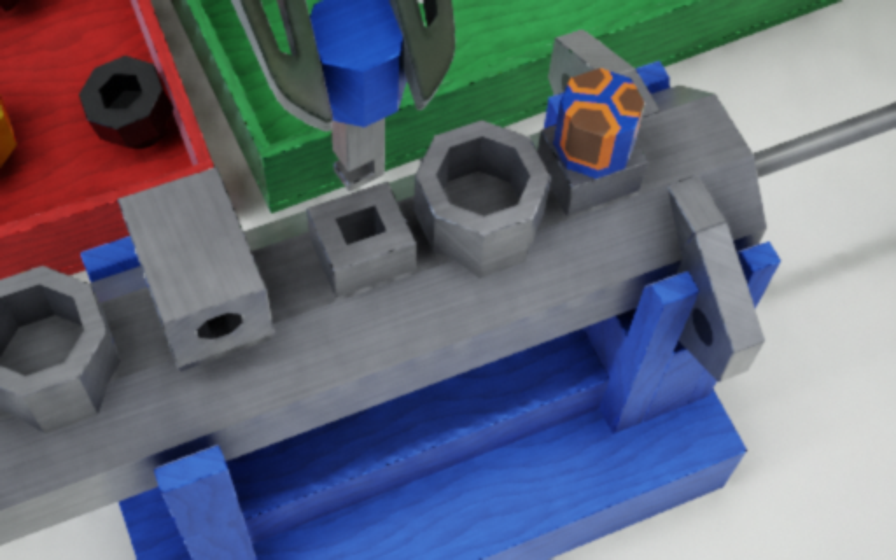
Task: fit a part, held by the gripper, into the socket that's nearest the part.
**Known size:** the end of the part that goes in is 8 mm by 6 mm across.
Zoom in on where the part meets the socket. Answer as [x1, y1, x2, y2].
[240, 50, 460, 270]
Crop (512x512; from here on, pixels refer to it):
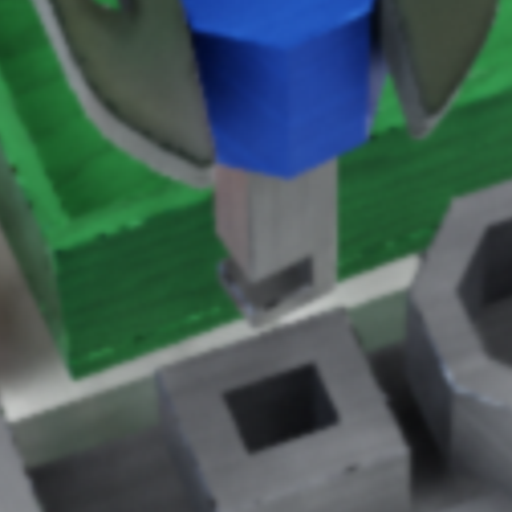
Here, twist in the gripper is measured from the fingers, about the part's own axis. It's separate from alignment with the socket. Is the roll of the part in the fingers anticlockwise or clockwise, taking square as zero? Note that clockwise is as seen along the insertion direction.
anticlockwise
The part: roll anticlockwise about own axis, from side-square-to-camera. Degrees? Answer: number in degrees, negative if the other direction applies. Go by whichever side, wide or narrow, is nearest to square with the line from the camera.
29
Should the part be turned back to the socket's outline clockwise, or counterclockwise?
clockwise
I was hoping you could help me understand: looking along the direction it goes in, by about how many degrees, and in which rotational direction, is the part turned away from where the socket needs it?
9° counterclockwise
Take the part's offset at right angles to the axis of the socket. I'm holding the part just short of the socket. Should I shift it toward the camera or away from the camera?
I should shift it away from the camera.
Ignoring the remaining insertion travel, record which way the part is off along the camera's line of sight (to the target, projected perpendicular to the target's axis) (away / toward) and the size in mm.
Toward, 1 mm
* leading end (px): (277,285)
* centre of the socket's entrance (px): (281,408)
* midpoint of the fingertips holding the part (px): (309,112)
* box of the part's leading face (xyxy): [216, 238, 338, 333]
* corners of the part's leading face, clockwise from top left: (216,279), (300,238), (338,291), (253,333)
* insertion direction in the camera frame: [-0.04, 0.47, 0.88]
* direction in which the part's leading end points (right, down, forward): [-0.05, 0.48, 0.87]
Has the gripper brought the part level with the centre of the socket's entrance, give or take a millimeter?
no
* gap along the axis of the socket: 21 mm
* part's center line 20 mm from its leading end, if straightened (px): (271,141)
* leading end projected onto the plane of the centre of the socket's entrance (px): (282,415)
